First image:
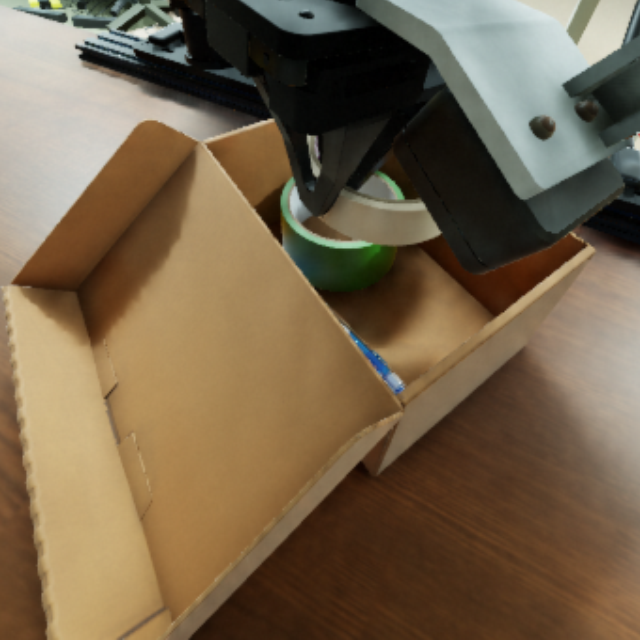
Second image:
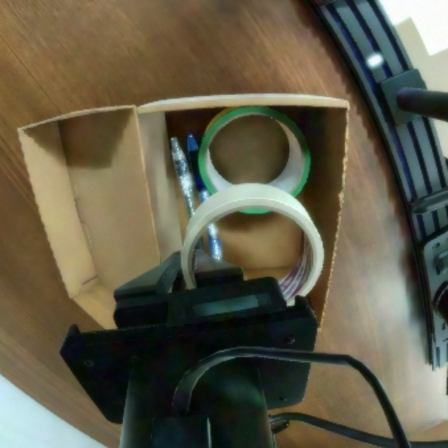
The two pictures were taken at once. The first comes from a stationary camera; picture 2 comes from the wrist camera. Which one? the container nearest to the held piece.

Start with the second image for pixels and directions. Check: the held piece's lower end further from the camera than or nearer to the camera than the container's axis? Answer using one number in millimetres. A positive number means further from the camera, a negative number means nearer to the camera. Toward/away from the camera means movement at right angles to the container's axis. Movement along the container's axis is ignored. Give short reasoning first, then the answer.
The second image: leading end at [250, 245], container at [248, 237]
The first image: leading end at [381, 181], container at [376, 191]
Let g be the gap along the axis, d the offset away from the second image's camera, and s the offset to the right in the second image
s ≈ 0.3 mm
In the second image it looks 5.9 mm out along the axis: 0.47 g + 0.88 d = 5.9
In the first image it looks 5.9 mm out along the axis: 0.74 g - 0.4 d + 0.54 s = 5.9
Solving: g = 8.8 mm, d = 2.0 mm
So: 2.0
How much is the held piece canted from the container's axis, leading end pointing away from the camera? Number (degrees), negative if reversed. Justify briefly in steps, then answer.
If it were straight, the held piece would be seen about 29° from end-on
It's seen about 31° from end-on
Its tail end leans 31 - 29 = 2° further from the camera, so its leading end points nearer to the camera
So: -2
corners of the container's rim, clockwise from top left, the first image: [204, 144], [367, 92], [586, 248], [396, 398]
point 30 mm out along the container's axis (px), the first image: [383, 149]
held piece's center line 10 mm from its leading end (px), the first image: [384, 168]
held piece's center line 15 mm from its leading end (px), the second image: [252, 257]
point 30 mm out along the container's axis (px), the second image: [251, 259]
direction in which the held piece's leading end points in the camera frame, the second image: [0.07, -0.60, 0.80]
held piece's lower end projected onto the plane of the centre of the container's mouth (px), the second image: [249, 239]
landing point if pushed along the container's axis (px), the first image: [379, 193]
